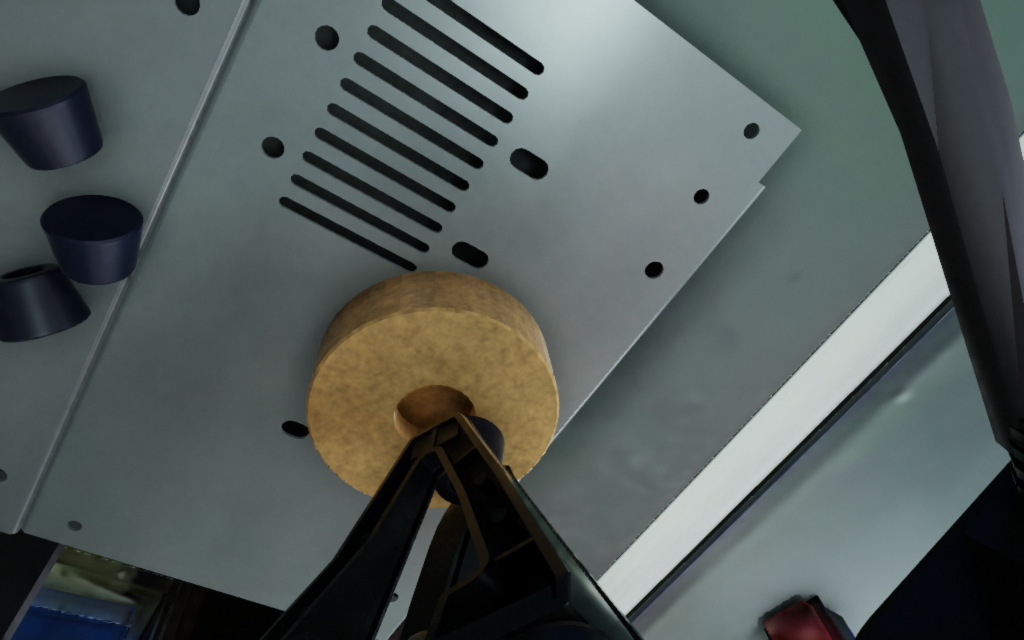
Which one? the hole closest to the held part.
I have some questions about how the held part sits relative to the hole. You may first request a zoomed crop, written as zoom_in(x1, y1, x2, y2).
zoom_in(340, 280, 570, 510)
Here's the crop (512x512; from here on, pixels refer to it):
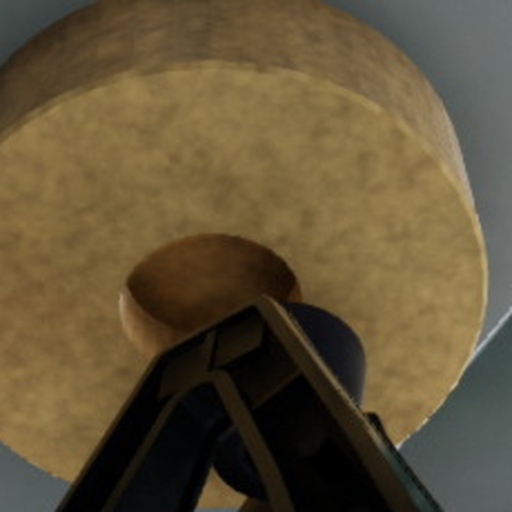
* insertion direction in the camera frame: [-0.10, -0.50, 0.86]
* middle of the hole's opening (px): (211, 308)
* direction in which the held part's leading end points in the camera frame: [-0.08, -0.52, 0.85]
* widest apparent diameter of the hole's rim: 183 px
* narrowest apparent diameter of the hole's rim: 143 px
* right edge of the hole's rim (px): (302, 304)
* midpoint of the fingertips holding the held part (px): (277, 396)
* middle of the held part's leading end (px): (279, 366)

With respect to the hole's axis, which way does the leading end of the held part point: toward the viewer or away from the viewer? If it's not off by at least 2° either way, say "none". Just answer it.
none

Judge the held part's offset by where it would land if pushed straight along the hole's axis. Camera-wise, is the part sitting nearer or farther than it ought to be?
farther
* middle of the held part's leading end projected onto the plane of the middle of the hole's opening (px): (276, 324)
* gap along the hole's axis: 7.1 mm
